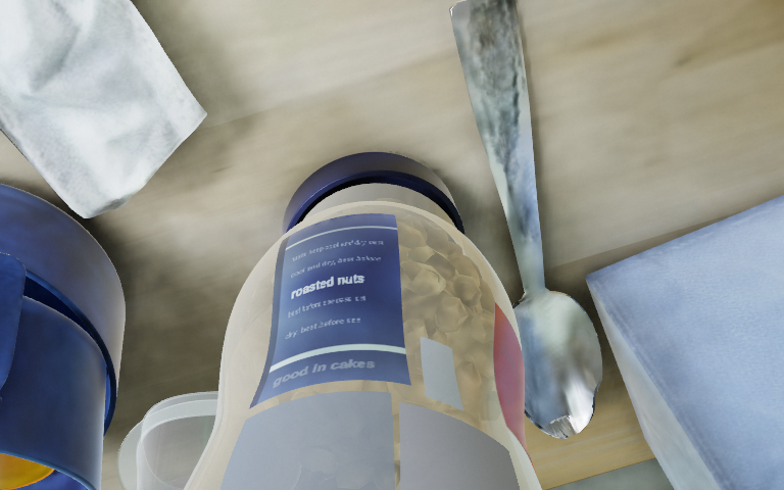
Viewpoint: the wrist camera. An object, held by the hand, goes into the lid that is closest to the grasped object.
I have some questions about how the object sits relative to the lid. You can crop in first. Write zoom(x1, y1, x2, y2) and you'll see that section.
zoom(60, 30, 520, 490)
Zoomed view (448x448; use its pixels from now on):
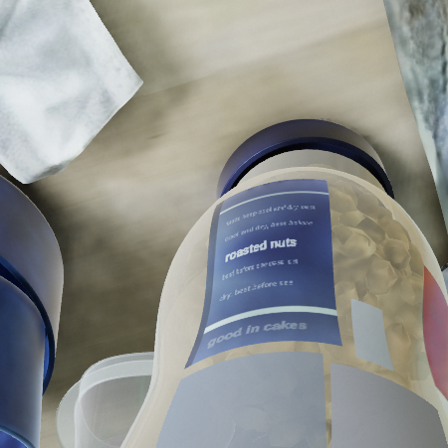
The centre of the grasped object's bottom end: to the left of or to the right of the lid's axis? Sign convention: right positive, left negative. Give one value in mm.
0
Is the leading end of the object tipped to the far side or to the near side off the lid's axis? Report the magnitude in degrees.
Far side, 7°
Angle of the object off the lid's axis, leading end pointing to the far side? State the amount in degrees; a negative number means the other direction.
7
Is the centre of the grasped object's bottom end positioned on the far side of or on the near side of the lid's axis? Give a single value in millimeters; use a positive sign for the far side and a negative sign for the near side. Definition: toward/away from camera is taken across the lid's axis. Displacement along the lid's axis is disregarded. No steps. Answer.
0
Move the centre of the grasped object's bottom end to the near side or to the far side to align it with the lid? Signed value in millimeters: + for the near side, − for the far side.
0
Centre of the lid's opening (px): (307, 218)
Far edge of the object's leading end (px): (324, 298)
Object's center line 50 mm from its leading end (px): (308, 305)
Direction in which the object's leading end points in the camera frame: [-0.01, -0.45, 0.90]
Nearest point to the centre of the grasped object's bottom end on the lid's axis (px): (309, 228)
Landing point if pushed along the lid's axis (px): (307, 217)
